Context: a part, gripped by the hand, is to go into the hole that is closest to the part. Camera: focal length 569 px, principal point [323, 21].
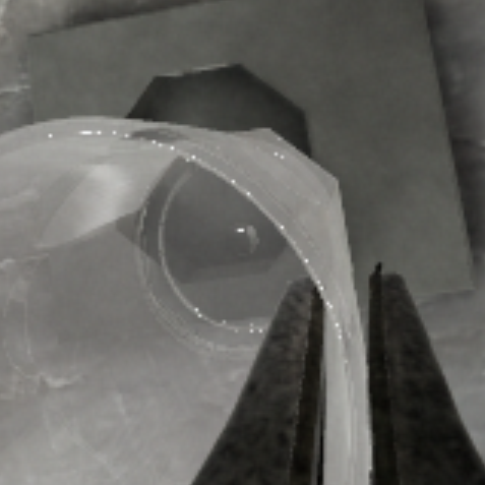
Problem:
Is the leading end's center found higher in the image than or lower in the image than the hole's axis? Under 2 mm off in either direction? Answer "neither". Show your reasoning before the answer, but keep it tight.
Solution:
Leading end at [243, 237], hole at [210, 171]
Gap along the axis ≈ 1.4 mm
Pushed straight in, it lands at [244, 236]
Its miss has a component of 64.5 px down in the image
Scale that way ≈ 3.36 px/mm
Offset = 64.5 / 3.36 = 19.2 mm
Final answer: Lower
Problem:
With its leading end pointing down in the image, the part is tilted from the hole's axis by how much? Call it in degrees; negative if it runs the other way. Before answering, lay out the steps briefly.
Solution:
Leading end at [243, 237]
50 mm back along its center line: [183, 301]
If it were straight, that would be at [184, 302]
The difference has a component of 1.0 px up in the image
At about 4.89 px/mm, that's 1.0 / 4.89 = 0.2 mm
Its rear end leans asin(0.2 / 50) = 0° that way
Final answer: 0
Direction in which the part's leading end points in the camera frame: [0.12, 0.10, 0.99]
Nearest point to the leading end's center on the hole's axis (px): [208, 172]
